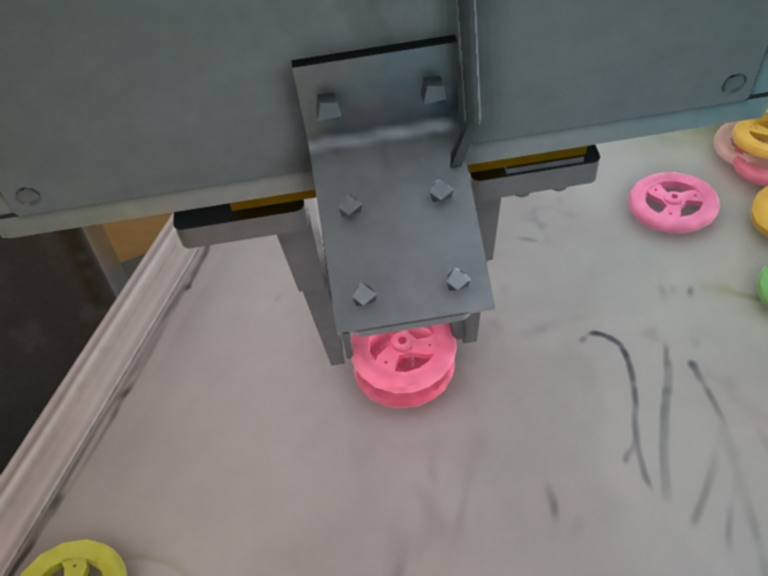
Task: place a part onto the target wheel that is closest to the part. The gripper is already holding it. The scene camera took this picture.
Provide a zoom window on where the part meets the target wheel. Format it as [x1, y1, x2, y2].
[290, 270, 490, 470]
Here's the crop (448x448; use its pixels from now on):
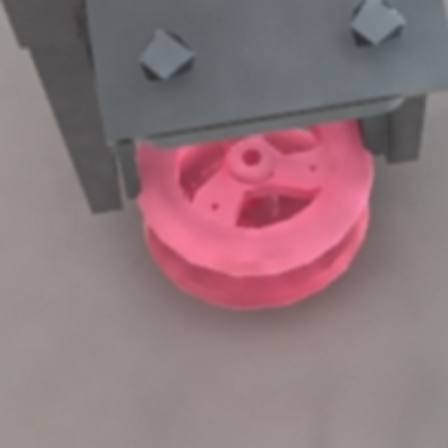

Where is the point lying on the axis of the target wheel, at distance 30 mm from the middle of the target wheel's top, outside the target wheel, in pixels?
(231, 47)

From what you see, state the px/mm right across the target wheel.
7.4

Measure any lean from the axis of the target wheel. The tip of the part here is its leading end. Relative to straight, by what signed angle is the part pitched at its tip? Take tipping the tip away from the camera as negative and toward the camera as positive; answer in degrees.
-8°

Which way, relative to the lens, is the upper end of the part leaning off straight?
Toward the lens

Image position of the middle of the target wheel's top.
(253, 202)

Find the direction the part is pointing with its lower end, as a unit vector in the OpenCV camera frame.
[0.08, 0.60, 0.79]

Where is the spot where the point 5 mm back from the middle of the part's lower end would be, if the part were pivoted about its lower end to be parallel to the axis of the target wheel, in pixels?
(250, 153)

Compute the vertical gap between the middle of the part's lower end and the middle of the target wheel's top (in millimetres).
11

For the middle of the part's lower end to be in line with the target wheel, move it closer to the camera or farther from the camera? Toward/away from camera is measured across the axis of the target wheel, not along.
Farther

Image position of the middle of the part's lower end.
(254, 179)

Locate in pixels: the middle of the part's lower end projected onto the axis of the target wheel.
(246, 150)
